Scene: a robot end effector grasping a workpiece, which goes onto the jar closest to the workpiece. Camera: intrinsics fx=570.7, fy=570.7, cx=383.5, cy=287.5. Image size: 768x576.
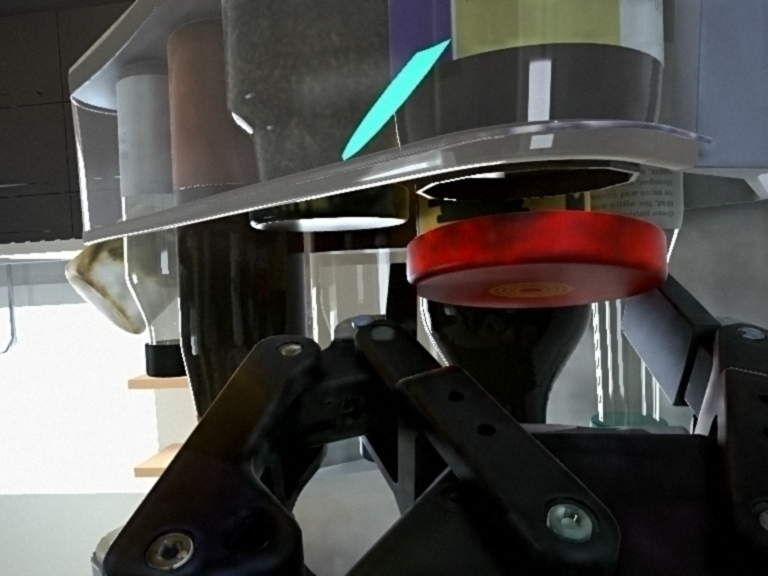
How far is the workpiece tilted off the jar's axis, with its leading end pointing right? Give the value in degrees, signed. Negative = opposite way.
0
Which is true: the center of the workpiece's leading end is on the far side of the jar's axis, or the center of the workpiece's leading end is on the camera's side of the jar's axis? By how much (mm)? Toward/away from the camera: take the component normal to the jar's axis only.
Hard to tell from this view: probably between 10.0 mm to the camera's side and 0.0 mm. I'd look again from closer, or from another side.
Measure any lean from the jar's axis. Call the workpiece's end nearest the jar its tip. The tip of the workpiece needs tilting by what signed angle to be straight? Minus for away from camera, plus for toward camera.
+13°
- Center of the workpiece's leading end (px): (529, 248)
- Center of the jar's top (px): (523, 188)
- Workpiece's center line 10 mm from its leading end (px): (530, 286)
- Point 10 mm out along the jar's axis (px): (525, 225)
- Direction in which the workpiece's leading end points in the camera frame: [0.01, -0.98, 0.19]
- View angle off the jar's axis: 83°
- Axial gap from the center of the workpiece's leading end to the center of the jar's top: 16.4 mm
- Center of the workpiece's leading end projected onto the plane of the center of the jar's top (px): (526, 185)
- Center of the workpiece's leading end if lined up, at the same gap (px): (526, 249)
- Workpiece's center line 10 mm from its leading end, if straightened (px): (530, 287)
